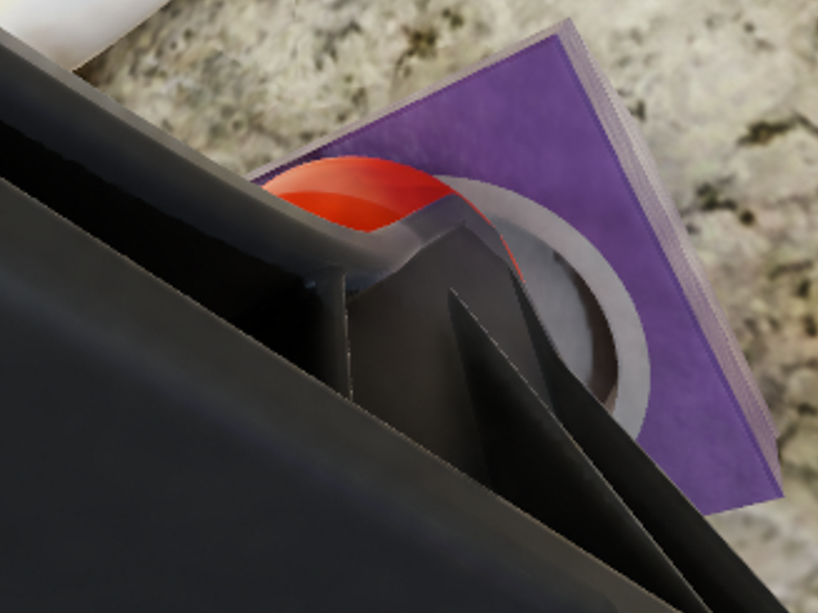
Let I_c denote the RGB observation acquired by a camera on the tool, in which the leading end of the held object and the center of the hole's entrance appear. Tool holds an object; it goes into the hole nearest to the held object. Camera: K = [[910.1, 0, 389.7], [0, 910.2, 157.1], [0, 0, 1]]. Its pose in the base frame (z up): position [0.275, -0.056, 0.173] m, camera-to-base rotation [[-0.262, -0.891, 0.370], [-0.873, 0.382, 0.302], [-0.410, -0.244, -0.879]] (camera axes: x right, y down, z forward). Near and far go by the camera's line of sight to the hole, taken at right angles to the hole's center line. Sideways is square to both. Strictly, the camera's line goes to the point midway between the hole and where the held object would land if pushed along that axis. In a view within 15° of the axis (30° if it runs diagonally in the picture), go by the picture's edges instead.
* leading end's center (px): (365, 317)
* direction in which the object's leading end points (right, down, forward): [0.26, -0.23, 0.94]
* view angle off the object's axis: 28.5°
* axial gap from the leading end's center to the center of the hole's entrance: 0.49 cm
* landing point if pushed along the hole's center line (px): (374, 305)
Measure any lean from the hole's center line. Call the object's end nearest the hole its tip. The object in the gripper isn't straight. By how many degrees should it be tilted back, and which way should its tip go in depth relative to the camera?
4.4°, tip toward the camera
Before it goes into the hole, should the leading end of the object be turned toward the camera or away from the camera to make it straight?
toward
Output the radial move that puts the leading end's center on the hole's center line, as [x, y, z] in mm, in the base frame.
[-12.3, -8.2, -6.5]
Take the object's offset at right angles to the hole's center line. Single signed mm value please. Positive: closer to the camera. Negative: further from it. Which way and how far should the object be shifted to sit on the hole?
-1.5
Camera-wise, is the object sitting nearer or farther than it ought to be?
nearer
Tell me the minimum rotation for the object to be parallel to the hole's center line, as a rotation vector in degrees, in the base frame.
[-3, -2, -2]
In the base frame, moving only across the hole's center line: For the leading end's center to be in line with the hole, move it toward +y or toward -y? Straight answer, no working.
-y
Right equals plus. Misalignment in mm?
-16.1 mm
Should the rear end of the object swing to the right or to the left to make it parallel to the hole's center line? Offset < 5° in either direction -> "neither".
neither
